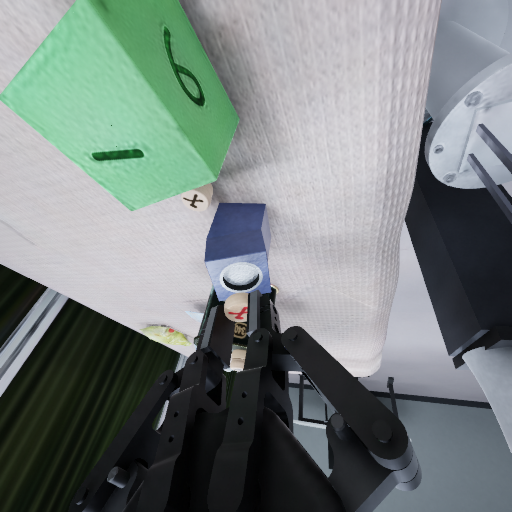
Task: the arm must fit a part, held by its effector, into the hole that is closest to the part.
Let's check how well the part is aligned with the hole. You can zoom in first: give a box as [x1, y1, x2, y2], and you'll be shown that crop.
[180, 240, 280, 340]
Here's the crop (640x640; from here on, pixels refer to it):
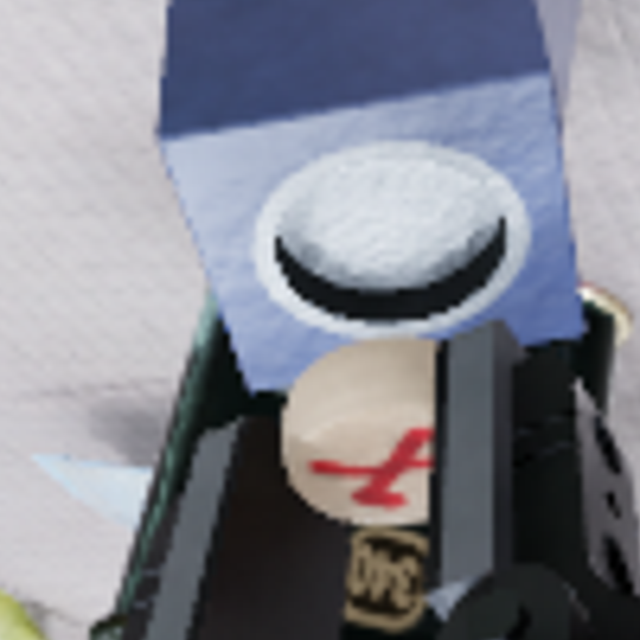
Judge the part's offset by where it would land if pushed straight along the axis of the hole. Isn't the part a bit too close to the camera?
No
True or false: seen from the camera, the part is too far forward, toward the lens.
False
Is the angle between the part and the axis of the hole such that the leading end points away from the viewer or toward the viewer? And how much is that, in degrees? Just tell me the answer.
3° toward
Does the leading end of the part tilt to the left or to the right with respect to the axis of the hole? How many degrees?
0°
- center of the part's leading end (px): (391, 395)
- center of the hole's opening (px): (392, 245)
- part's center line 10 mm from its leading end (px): (396, 470)
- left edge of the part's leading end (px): (287, 405)
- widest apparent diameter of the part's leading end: 208 px
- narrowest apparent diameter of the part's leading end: 124 px
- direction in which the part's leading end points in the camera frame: [-0.11, -0.68, 0.73]
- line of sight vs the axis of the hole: 45°
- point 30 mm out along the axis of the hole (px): (409, 444)
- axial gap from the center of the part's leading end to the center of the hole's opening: 20.3 mm
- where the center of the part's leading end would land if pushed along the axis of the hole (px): (381, 266)
